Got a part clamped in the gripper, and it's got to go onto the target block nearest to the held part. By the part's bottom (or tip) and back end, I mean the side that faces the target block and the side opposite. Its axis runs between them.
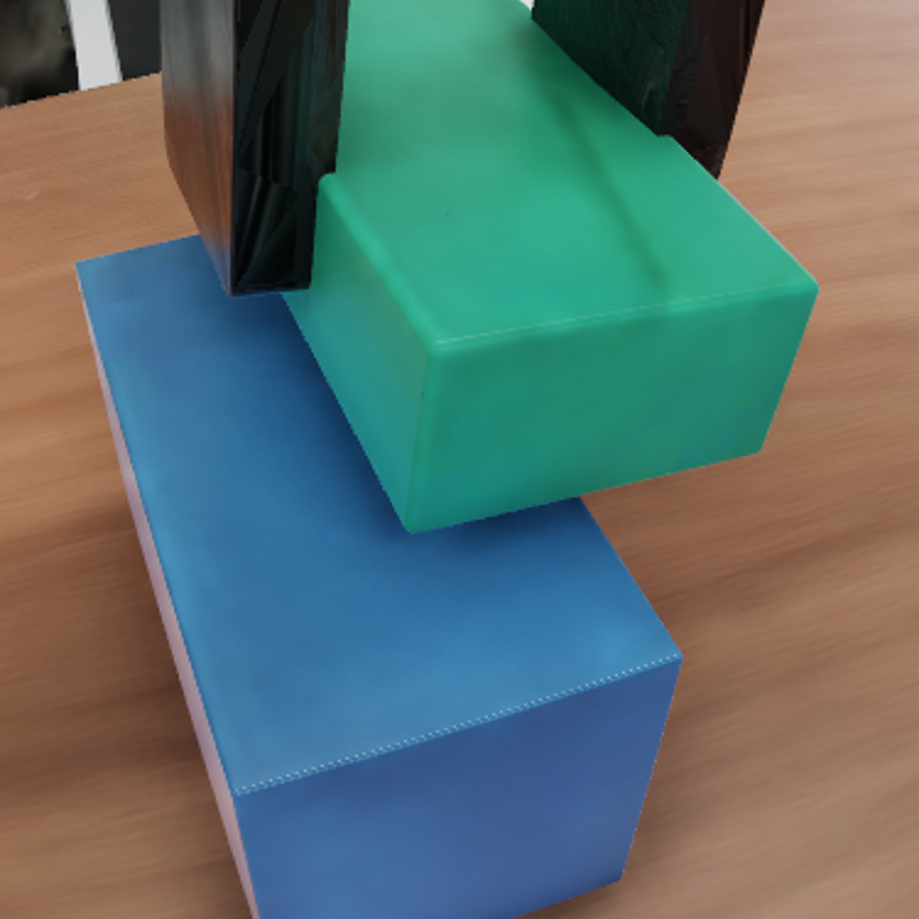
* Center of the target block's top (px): x=320, y=416
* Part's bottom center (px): x=427, y=245
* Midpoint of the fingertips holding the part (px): x=432, y=196
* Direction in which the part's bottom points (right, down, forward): [-0.03, 0.70, 0.71]
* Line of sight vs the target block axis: 50°
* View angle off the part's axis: 56°
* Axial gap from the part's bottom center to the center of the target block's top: 4.2 mm
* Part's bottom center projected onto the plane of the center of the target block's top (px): x=428, y=287
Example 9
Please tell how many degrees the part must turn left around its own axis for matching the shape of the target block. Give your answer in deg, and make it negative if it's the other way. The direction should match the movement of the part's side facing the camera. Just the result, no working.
1
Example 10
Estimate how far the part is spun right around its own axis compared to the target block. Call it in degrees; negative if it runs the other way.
1
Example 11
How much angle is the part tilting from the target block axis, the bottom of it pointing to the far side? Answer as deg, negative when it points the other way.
2
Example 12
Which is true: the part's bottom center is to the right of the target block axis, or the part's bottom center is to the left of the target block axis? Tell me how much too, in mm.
Right, 8.9 mm
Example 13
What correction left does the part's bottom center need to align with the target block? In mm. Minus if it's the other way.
8.9
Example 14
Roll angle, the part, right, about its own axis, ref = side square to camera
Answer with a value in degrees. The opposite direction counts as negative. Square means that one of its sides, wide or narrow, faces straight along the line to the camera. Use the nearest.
26
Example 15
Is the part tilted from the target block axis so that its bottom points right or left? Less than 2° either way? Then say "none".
Left
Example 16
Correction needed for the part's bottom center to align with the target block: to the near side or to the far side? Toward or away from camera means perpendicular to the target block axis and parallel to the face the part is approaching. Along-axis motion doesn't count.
Near side
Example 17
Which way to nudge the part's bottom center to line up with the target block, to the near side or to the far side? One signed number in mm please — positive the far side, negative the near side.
-16.5
